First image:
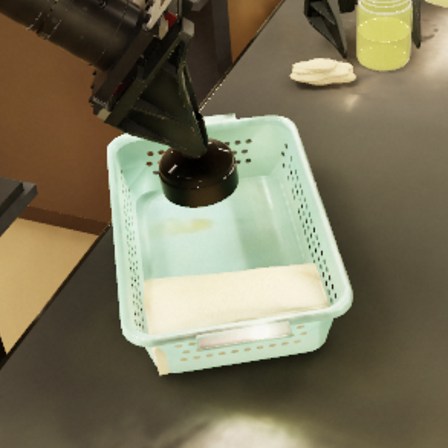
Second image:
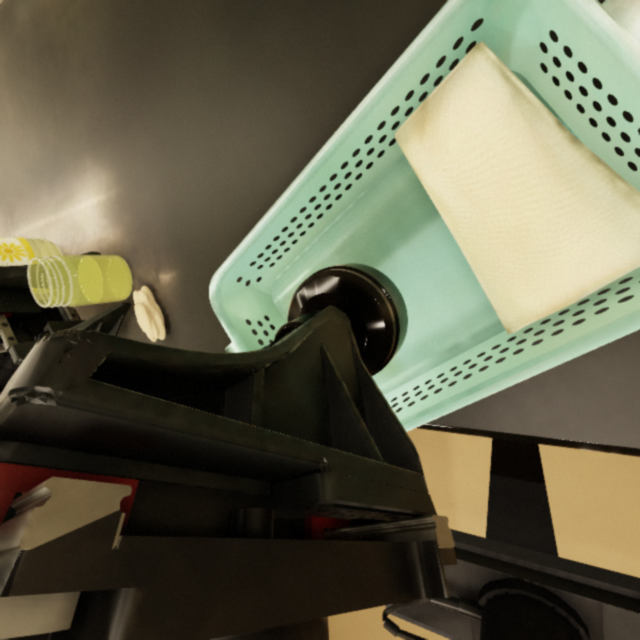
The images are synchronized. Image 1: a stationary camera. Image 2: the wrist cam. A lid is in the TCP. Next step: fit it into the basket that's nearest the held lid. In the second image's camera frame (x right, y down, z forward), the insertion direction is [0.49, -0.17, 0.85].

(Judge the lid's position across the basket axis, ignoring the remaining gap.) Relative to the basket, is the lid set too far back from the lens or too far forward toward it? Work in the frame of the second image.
Too far back from the lens, 21.5 mm.
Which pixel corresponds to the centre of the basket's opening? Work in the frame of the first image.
(218, 212)
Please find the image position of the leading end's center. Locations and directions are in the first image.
(200, 184)
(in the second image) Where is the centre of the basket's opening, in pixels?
(383, 275)
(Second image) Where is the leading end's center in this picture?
(353, 317)
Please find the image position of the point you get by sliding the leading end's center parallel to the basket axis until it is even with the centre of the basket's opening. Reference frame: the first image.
(202, 195)
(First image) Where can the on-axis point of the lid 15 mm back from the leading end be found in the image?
(197, 170)
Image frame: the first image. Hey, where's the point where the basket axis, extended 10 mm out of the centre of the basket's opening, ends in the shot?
(217, 203)
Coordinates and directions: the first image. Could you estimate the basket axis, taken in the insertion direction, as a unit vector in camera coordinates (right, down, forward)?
[0.01, 0.73, 0.68]
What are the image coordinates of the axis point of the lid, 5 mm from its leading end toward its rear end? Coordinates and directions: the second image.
(350, 319)
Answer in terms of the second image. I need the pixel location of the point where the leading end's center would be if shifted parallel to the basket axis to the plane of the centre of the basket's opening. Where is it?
(361, 314)
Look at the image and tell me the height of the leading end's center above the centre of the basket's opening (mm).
11.8
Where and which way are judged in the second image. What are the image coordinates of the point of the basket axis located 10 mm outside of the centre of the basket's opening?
(378, 276)
